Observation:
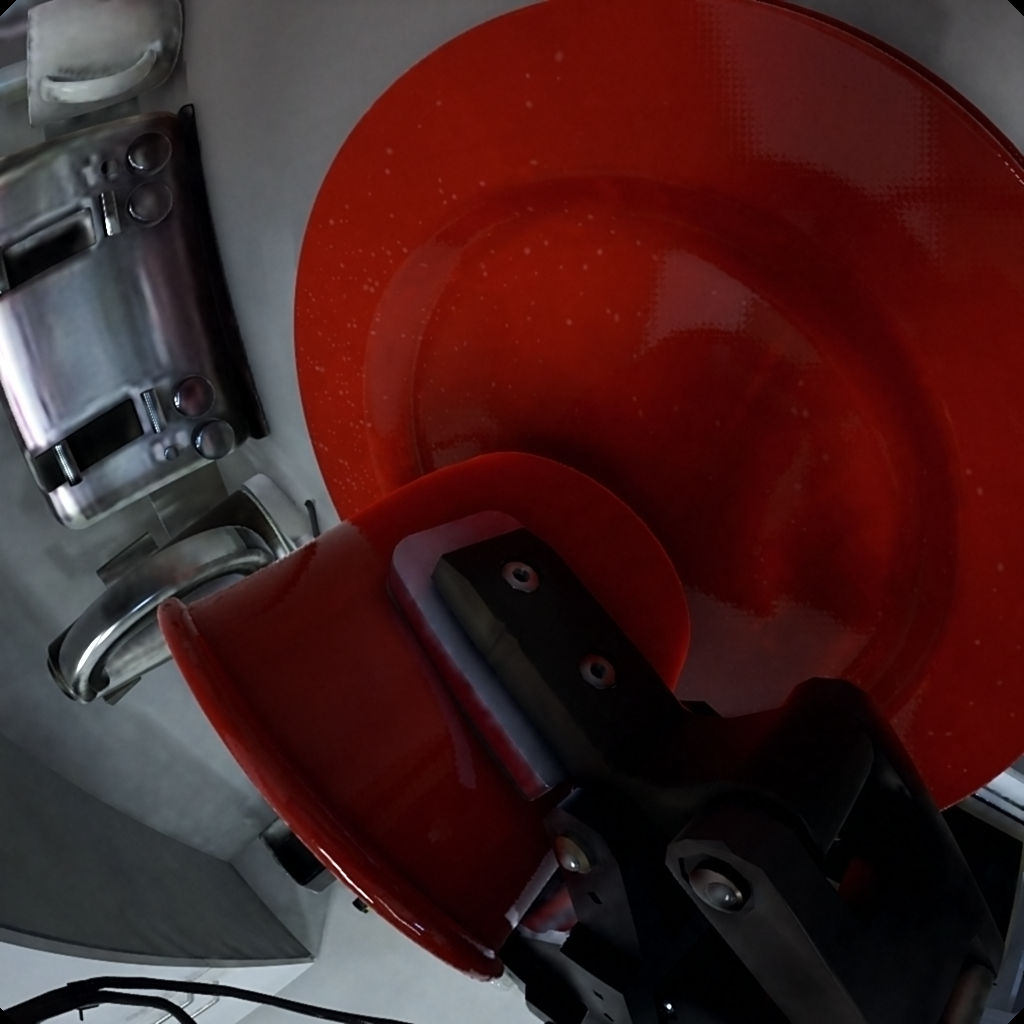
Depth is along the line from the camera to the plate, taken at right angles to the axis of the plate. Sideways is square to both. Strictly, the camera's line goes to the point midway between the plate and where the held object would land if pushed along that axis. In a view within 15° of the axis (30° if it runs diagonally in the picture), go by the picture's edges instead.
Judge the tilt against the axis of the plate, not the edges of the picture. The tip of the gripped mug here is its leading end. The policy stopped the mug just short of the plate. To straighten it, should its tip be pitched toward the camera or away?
Its tip should be pitched toward the camera.
